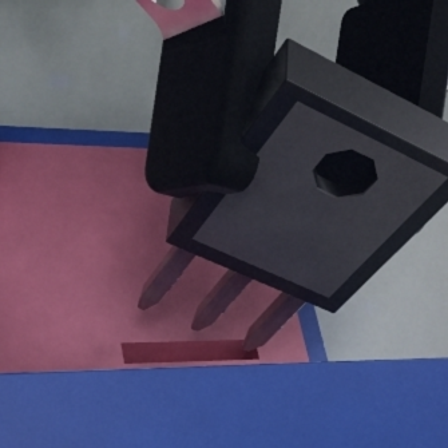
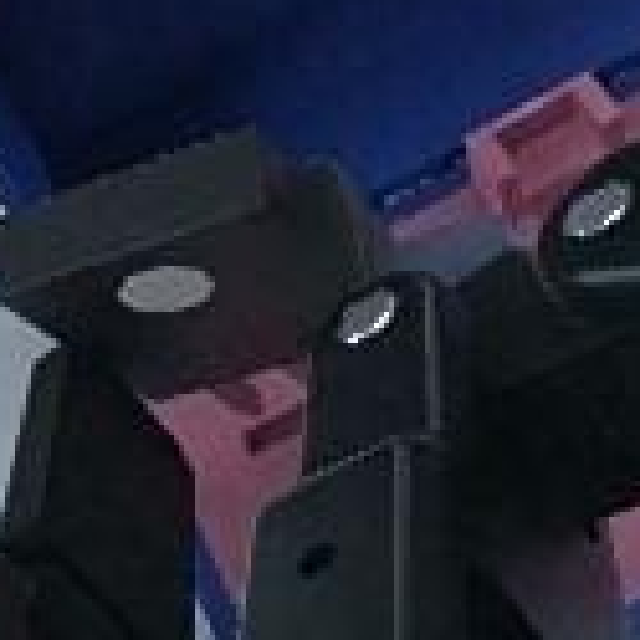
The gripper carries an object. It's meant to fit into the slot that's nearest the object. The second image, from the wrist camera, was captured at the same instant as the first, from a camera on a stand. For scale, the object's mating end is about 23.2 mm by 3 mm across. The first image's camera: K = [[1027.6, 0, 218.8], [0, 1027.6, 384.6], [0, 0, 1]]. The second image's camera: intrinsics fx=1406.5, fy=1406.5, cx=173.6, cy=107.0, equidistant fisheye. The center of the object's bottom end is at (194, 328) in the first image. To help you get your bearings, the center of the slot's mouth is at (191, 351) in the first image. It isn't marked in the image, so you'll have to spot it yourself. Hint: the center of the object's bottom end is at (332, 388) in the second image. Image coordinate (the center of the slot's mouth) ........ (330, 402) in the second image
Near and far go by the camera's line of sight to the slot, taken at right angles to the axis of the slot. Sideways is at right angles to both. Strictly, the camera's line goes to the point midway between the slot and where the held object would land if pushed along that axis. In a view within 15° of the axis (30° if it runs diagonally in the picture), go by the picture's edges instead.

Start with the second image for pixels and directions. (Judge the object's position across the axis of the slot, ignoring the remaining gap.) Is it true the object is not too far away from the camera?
Yes
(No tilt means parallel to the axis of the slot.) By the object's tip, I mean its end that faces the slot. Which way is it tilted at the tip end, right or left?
right
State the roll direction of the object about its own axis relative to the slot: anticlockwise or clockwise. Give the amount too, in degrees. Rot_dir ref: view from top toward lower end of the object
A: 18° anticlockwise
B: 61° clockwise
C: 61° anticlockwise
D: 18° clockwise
D
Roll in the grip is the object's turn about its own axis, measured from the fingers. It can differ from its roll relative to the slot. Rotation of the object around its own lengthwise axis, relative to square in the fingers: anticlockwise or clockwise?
Clockwise
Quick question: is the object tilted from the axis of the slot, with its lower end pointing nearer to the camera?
No
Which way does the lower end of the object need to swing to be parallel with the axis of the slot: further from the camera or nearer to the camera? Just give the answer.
Nearer
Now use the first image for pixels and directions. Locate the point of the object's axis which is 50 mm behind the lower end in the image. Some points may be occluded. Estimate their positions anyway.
(365, 128)
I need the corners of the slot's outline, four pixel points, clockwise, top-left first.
(120, 342), (255, 339), (260, 360), (124, 364)
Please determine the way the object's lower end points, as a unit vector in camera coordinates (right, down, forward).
[-0.48, 0.50, 0.72]
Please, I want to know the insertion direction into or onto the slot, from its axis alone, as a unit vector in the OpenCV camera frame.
[-0.30, 0.43, 0.85]
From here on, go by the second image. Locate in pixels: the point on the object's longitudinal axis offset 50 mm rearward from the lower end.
(137, 230)
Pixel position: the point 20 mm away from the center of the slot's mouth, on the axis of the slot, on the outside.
(292, 323)
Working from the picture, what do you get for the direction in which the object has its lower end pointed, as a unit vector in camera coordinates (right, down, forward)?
[0.47, 0.47, 0.75]
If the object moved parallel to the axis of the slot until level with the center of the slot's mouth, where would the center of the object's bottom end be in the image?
(341, 408)
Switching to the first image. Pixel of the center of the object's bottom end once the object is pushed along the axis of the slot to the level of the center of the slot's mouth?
(185, 343)
